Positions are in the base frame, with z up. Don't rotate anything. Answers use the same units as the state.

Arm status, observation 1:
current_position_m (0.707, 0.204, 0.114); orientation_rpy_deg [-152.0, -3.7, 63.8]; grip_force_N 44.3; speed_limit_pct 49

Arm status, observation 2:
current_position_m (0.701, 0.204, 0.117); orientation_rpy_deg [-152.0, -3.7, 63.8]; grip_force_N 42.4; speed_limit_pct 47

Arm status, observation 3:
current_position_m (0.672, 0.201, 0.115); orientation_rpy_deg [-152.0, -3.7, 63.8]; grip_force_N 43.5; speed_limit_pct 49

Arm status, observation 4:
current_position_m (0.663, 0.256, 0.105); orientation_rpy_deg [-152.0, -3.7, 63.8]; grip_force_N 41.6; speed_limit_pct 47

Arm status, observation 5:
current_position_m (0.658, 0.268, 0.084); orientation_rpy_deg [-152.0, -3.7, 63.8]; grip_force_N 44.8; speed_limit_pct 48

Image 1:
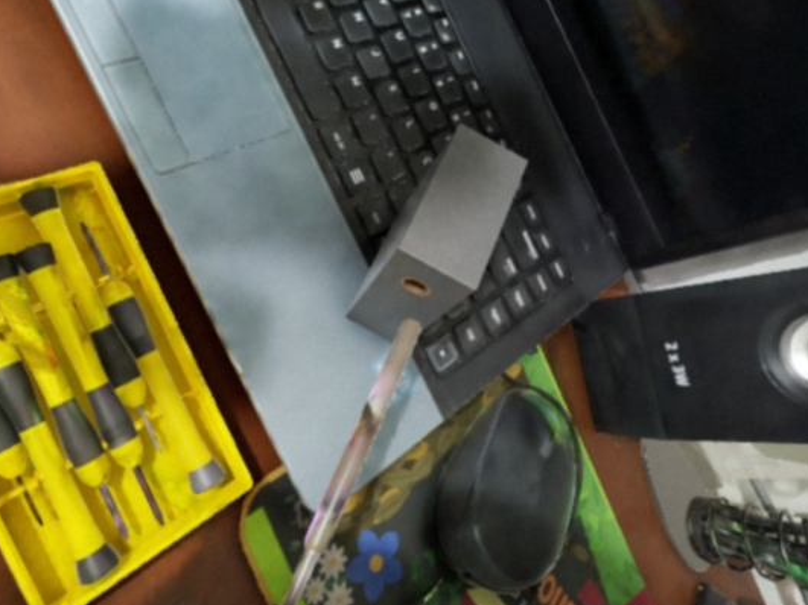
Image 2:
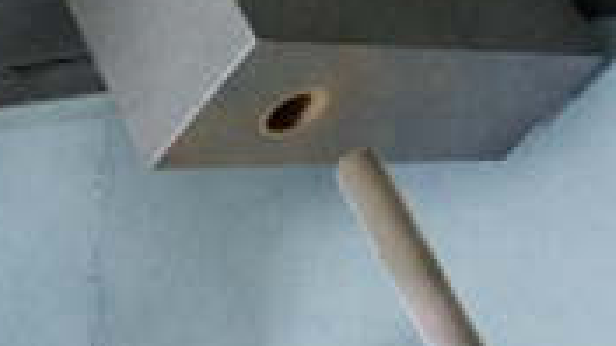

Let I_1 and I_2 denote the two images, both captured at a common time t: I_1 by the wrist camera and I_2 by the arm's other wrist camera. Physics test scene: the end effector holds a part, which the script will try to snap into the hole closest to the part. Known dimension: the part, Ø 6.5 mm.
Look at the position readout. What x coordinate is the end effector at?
0.658

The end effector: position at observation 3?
(0.672, 0.201, 0.115)
